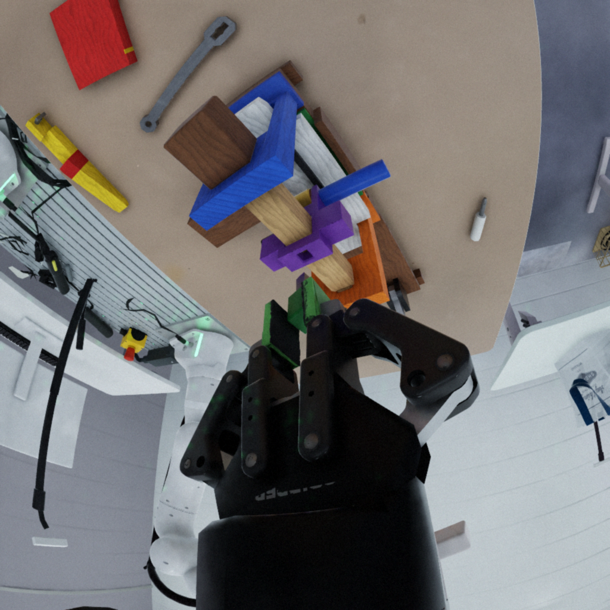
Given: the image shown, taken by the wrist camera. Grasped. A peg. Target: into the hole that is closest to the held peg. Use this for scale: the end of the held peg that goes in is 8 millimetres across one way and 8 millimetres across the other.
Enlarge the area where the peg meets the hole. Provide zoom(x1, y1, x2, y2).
zoom(260, 220, 360, 320)
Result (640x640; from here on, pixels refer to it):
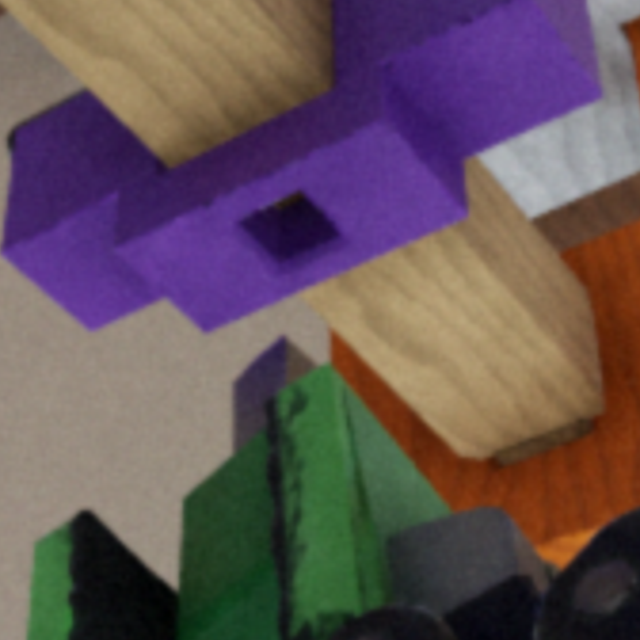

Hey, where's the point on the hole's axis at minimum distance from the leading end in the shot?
(289, 312)

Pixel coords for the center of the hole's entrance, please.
(289, 234)

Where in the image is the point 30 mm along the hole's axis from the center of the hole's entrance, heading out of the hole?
(290, 448)

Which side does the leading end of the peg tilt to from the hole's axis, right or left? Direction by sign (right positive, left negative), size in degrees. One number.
-1

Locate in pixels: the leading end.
(283, 361)

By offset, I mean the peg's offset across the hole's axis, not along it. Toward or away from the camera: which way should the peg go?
Toward the camera

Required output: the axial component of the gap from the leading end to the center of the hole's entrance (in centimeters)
1.17

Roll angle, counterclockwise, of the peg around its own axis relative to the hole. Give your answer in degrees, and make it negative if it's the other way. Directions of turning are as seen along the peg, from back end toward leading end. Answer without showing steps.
11

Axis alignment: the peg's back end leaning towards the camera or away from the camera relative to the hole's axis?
towards

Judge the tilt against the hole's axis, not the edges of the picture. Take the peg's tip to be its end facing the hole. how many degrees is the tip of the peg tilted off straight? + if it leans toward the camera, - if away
-22°
